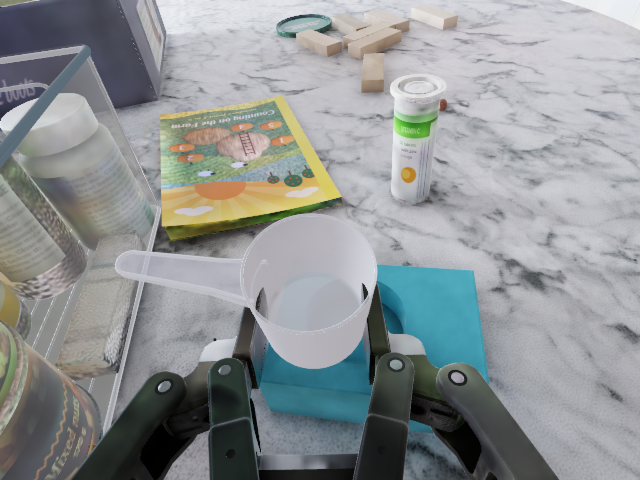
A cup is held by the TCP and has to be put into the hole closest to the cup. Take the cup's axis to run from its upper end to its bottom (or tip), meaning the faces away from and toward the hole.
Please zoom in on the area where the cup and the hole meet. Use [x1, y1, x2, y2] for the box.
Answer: [120, 150, 440, 470]
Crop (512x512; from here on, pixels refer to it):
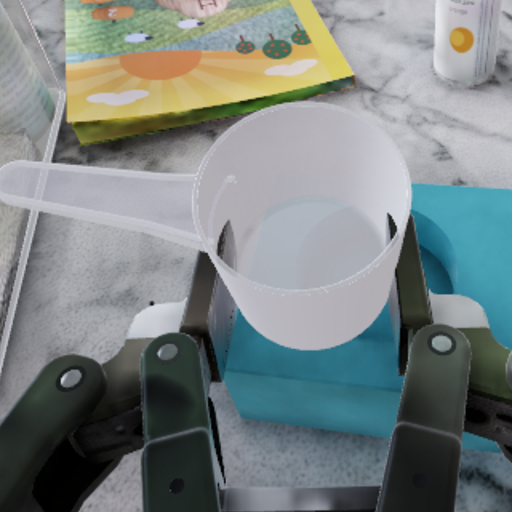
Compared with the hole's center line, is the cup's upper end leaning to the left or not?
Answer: No
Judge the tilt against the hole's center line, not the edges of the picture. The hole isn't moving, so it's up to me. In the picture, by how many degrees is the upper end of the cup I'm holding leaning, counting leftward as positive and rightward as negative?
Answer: -2°
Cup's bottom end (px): (312, 269)
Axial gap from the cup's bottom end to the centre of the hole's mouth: 16.0 mm
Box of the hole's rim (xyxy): [294, 202, 457, 339]
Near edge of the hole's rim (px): (386, 340)
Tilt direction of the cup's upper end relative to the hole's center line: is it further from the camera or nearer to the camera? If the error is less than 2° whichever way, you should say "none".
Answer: Nearer
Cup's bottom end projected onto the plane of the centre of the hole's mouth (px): (317, 300)
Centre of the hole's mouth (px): (375, 265)
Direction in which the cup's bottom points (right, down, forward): [0.04, 0.53, 0.85]
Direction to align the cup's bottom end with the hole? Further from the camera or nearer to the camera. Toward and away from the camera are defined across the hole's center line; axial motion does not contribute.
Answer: Further
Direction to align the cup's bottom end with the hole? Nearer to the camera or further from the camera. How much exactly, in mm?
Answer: 9.9 mm further
